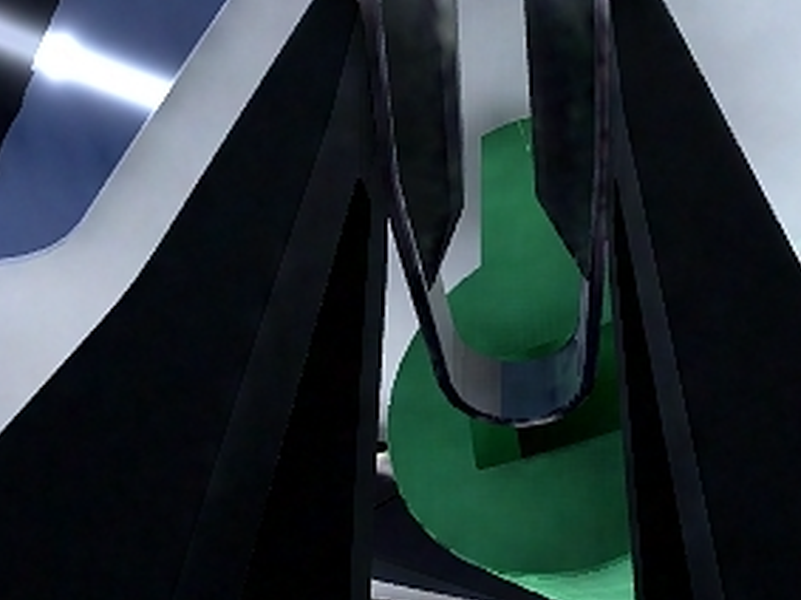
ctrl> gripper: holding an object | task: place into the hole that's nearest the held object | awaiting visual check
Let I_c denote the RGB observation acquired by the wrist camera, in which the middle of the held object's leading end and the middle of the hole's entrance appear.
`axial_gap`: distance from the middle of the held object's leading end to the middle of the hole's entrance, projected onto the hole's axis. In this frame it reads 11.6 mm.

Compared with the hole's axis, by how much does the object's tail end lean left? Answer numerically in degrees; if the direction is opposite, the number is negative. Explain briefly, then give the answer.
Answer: Leading end at (519, 398)
30 mm back along its center line: (507, 192)
If it were straight, that would be at (376, 273)
The difference has a component of 113.8 px right
At about 10.82 px/mm, that's 113.8 / 10.82 = 10.5 mm
Its tail end leans asin(10.5 / 30) = 20° that way, so its leading end points left
Final answer: -20
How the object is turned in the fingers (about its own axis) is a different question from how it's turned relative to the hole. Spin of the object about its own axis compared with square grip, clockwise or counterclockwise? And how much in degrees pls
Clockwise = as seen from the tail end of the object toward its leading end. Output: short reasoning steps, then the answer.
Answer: Across its leading end, its midline runs from (478, 399) to (560, 396)
Square in the fingers, that would run from (478, 398) to (560, 397)
So it's rolled about 1° counterclockwise
Final answer: Counterclockwise, 1°
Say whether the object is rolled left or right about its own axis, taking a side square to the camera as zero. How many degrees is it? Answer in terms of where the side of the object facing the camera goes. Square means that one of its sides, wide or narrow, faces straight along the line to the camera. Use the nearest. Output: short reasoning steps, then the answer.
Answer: Across its leading end, its midline runs from (478, 399) to (560, 396)
Square to the camera, that would run from (478, 400) to (560, 395)
So it's rolled about 2° left
Final answer: Left, 2°
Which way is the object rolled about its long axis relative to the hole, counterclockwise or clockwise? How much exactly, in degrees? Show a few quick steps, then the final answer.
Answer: Across its leading end, its midline runs from (478, 399) to (560, 396)
Matched to the hole, that would run from (478, 401) to (560, 394)
So it's rolled about 5° clockwise
Final answer: Clockwise, 5°
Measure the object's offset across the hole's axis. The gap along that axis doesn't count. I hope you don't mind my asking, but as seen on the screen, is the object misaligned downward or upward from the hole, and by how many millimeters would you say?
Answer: Downward, 5.0 mm
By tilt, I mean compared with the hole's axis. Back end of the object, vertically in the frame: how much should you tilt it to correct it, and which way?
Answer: 15°, down
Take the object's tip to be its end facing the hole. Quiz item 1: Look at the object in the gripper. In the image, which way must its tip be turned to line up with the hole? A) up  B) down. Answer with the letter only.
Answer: A
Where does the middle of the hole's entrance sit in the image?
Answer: (556, 393)
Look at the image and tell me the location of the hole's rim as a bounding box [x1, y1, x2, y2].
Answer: [462, 312, 660, 471]
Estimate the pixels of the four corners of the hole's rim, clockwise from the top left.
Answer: (462, 369), (634, 312), (660, 416), (476, 471)
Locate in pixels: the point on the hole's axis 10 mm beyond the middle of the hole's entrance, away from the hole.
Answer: (522, 362)
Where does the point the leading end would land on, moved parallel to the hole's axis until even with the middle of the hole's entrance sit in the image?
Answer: (560, 432)
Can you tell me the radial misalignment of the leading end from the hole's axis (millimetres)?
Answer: 5.0 mm
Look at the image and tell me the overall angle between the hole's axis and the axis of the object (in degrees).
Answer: 26°
